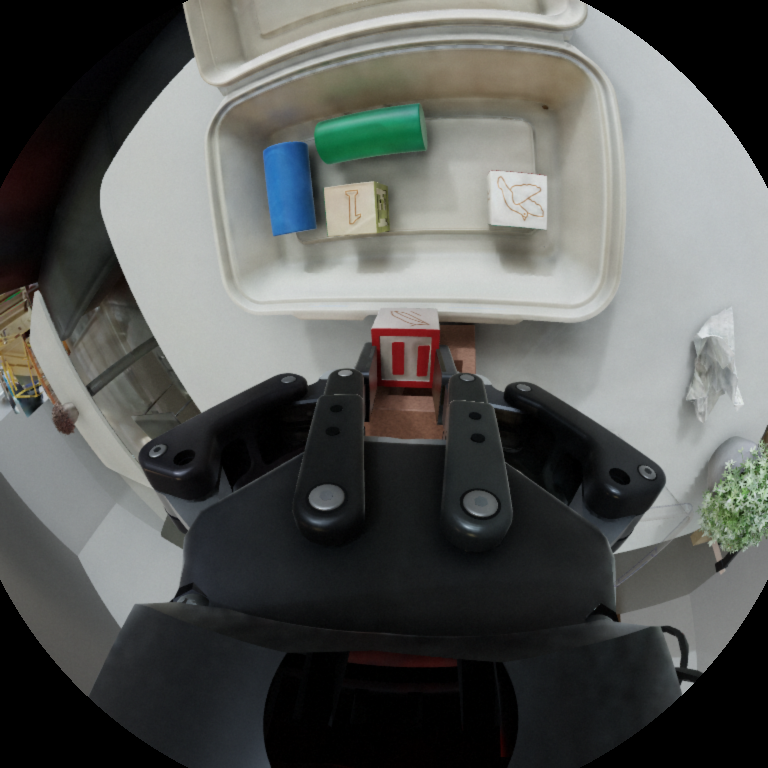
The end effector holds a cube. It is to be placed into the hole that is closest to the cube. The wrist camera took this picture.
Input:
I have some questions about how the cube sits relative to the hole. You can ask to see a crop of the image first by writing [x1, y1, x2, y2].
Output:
[300, 300, 480, 480]
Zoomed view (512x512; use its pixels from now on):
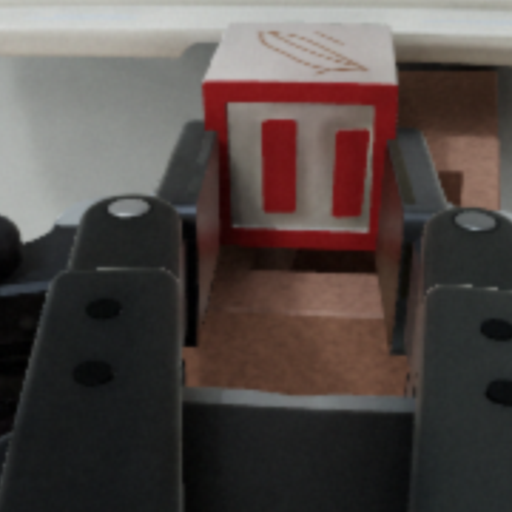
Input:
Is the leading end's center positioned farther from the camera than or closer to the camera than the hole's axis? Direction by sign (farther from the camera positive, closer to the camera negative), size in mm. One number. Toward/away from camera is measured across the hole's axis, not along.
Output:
0
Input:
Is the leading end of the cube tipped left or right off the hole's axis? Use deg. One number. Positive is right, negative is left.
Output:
-6
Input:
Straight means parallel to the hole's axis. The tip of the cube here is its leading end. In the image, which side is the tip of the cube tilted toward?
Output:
Left
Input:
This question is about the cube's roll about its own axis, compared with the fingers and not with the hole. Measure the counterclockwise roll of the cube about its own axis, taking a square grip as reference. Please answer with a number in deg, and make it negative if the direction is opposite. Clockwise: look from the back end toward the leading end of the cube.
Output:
-3
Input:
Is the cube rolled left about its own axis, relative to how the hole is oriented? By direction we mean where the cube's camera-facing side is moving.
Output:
no
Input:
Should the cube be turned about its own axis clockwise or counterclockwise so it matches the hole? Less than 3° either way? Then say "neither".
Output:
clockwise
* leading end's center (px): (305, 204)
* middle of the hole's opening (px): (365, 217)
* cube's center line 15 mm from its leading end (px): (305, 129)
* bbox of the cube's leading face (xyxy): [211, 164, 389, 251]
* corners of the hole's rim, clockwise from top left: (291, 169), (463, 171), (456, 277), (250, 270)
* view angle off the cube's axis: 60°
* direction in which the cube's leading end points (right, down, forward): [0.04, 0.85, 0.53]
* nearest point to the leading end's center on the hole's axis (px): (363, 200)
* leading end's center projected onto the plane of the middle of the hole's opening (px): (307, 221)
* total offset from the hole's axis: 11 mm
